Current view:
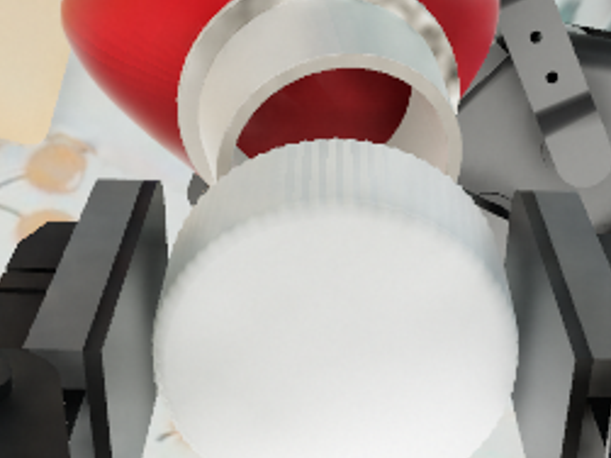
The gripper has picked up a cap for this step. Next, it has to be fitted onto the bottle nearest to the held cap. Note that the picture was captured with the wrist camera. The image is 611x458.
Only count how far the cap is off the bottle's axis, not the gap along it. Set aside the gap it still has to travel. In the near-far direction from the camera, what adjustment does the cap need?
Move it nearer the camera.
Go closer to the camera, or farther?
Closer.
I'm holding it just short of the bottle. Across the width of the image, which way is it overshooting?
To the left.
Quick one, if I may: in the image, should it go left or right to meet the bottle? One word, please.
right
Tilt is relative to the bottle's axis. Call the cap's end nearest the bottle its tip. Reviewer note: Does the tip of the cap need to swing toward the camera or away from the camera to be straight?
The tip needs to swing 10° toward the camera.
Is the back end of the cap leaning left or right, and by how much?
Left, 8°
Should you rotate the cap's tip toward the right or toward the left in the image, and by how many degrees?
Toward the left, 8°
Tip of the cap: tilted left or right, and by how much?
Right by 8°
